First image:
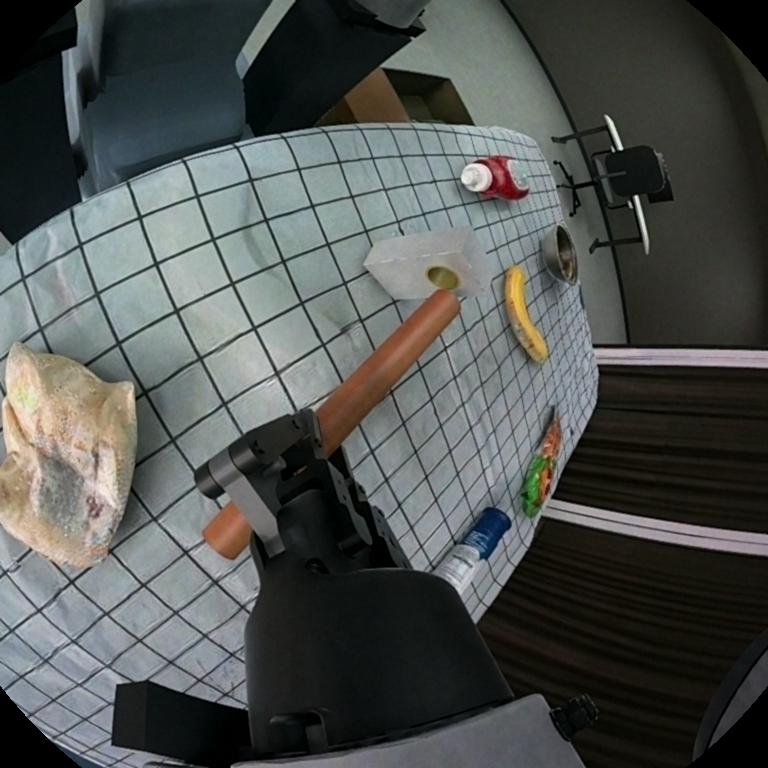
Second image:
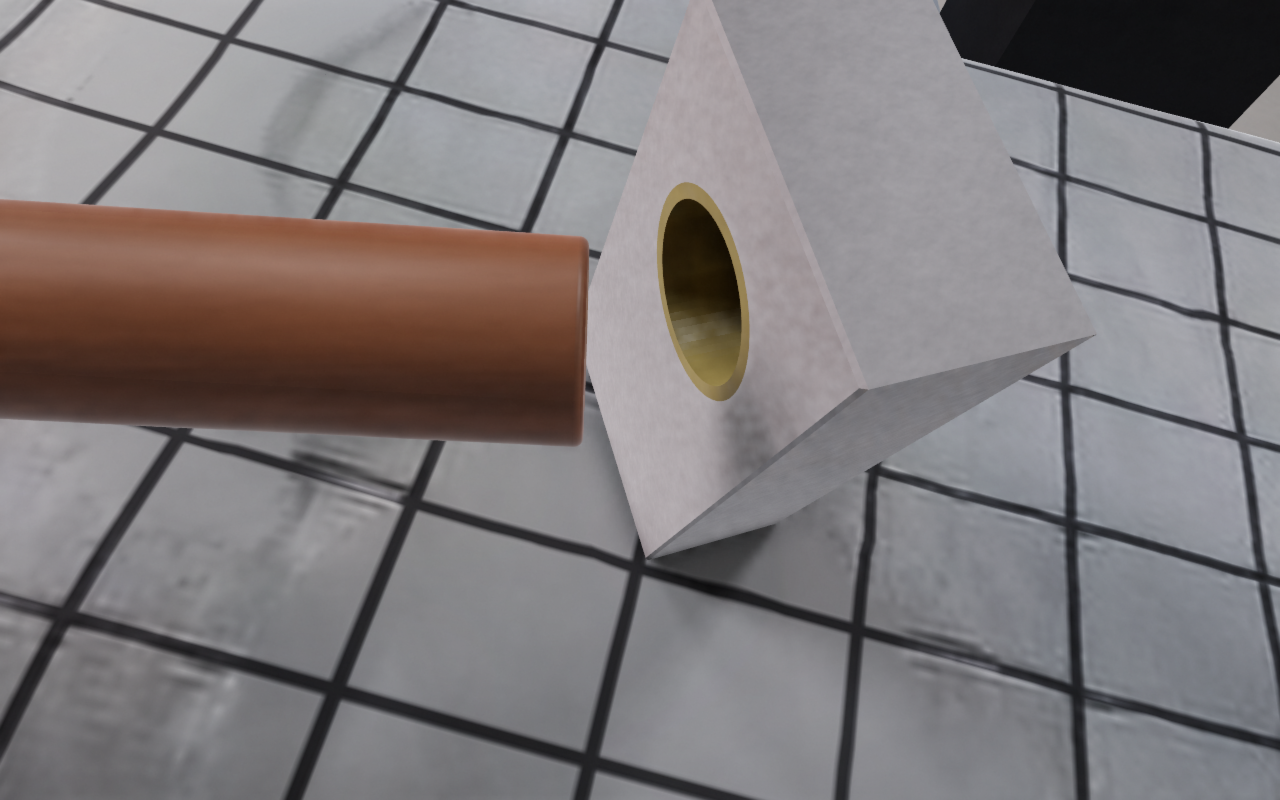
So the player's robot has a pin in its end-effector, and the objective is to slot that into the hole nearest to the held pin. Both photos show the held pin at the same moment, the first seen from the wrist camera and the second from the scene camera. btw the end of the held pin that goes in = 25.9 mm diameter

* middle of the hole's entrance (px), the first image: [442, 277]
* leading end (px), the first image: [447, 301]
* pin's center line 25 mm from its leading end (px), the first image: [430, 319]
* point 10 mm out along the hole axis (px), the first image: [439, 287]
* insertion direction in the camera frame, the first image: [0.37, -0.89, 0.27]
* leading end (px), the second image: [588, 343]
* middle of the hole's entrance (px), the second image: [698, 294]
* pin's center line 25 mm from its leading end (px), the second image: [383, 331]
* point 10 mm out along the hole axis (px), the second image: [632, 306]
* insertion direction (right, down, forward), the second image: [0.93, -0.21, 0.30]
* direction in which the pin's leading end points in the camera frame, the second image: [1.00, 0.05, 0.06]
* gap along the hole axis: 20 mm
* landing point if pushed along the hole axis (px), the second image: [731, 314]
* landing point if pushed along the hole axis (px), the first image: [454, 282]
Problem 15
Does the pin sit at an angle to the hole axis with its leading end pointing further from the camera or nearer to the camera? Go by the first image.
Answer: further
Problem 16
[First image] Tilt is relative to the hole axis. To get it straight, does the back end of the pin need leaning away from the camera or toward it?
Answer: Away from the camera
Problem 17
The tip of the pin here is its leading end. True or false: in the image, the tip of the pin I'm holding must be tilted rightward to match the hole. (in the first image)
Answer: False
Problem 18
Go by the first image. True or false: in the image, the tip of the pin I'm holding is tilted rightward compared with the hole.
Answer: True
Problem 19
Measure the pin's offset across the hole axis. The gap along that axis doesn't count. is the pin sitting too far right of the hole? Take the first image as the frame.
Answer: yes
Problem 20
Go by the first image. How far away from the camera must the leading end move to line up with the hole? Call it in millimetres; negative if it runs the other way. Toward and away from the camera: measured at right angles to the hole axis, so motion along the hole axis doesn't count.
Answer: -1
